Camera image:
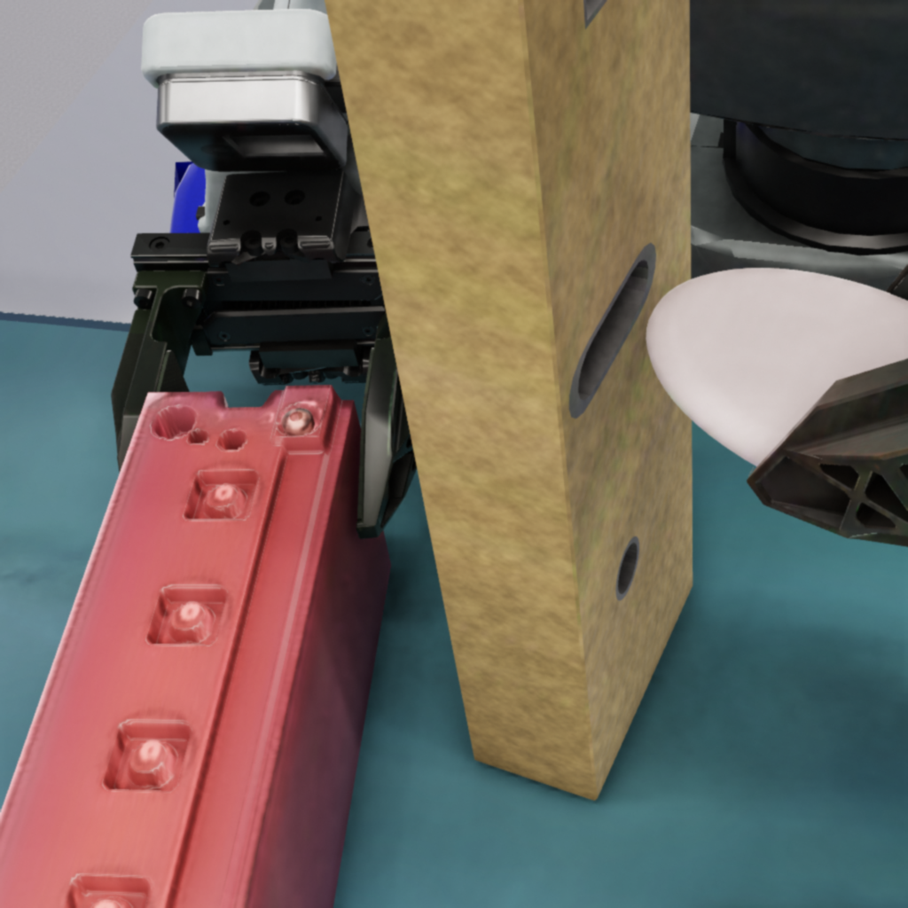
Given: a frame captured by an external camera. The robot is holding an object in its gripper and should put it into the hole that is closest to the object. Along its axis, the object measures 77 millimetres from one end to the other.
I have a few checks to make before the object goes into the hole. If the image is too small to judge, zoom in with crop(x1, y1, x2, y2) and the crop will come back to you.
crop(508, 130, 908, 530)
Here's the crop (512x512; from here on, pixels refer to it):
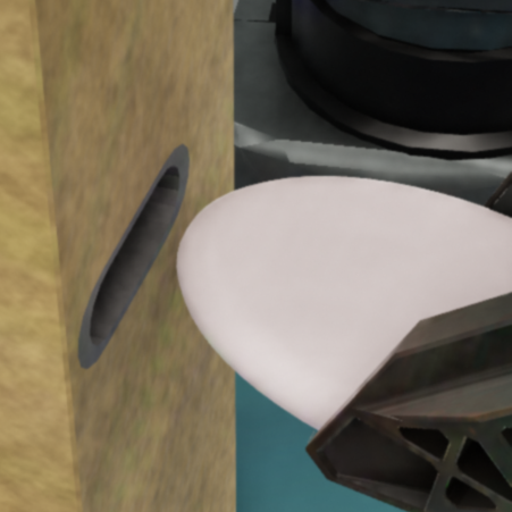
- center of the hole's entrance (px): x=136, y=253
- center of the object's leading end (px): x=192, y=221
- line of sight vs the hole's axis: 73°
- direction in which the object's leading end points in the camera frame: [-0.81, -0.42, 0.41]
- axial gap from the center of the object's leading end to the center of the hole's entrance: 6.8 mm
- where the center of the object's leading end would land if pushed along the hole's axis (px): x=150, y=213

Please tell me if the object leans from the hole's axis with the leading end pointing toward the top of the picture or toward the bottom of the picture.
up

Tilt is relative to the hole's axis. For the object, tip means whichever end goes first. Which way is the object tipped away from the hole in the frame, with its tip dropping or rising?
rising

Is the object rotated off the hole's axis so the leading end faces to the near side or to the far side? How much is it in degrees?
4° to the far side

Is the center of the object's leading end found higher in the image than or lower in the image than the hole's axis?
higher

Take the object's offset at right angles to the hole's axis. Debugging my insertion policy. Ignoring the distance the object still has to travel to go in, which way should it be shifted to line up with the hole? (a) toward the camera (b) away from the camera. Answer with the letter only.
a
